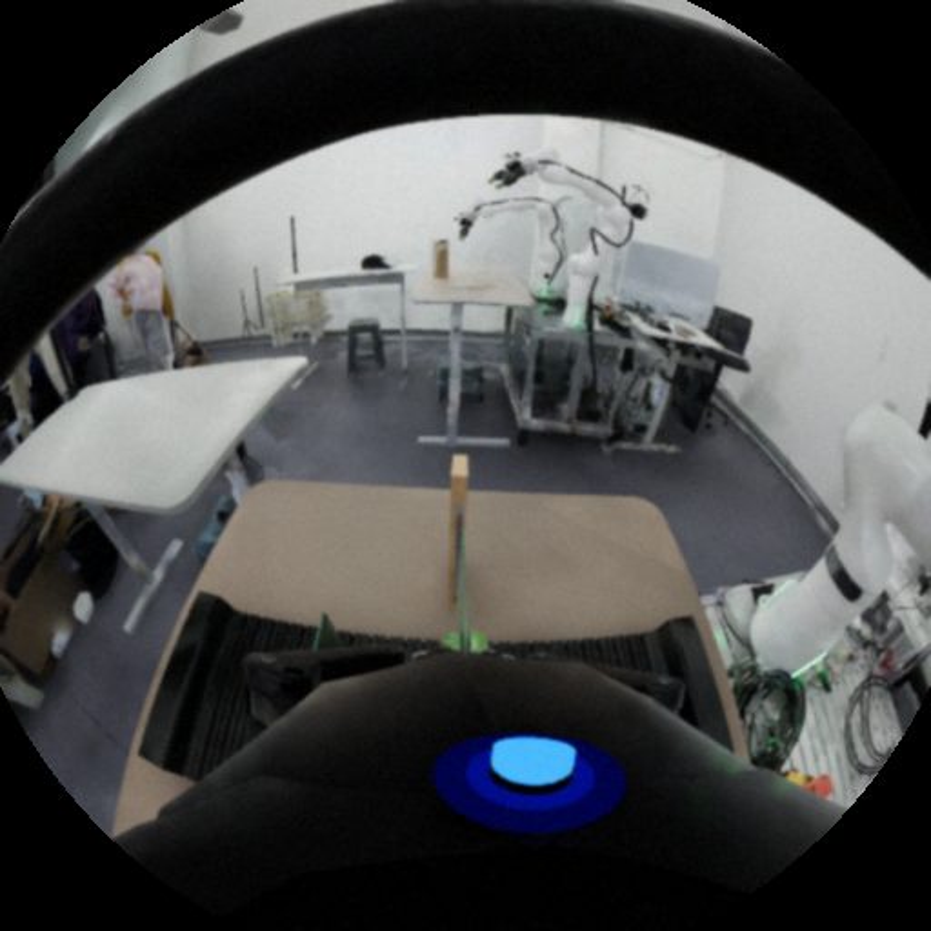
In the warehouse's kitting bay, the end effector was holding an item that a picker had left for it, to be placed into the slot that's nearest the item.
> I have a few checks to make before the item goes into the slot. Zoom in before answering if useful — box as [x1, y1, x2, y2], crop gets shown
[350, 470, 550, 670]
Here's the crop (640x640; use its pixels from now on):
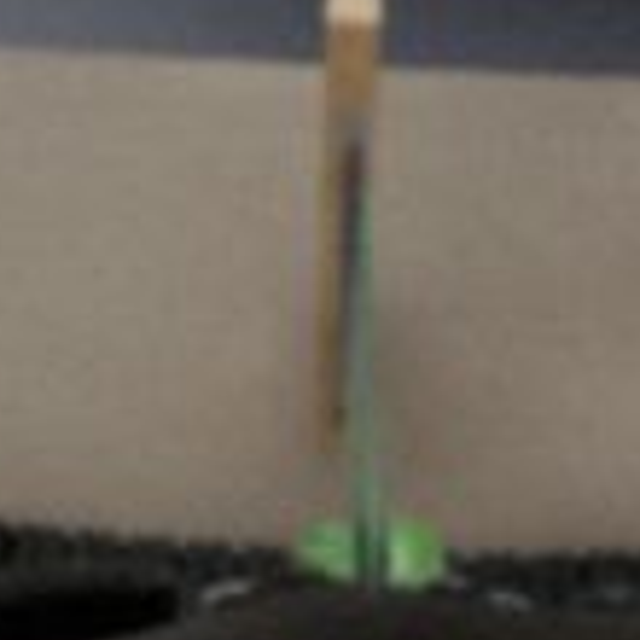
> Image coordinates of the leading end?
[355, 339]
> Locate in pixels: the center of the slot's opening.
[348, 285]
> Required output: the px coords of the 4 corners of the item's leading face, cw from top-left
[363, 191], [370, 192], [348, 463], [341, 463]
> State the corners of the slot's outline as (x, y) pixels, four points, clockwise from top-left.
[345, 144], [362, 145], [351, 404], [336, 404]
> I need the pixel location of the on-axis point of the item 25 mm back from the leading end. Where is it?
[355, 403]
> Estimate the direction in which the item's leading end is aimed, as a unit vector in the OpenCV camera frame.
[-0.01, -0.29, 0.96]
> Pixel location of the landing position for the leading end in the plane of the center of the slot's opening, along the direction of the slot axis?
[356, 283]
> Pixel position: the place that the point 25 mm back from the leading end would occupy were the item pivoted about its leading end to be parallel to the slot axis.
[353, 408]
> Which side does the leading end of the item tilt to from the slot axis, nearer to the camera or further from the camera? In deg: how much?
4° further
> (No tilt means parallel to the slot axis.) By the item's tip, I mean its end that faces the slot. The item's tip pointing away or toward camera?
away
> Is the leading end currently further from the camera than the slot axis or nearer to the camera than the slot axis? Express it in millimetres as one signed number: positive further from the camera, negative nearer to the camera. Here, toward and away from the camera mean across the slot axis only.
-1
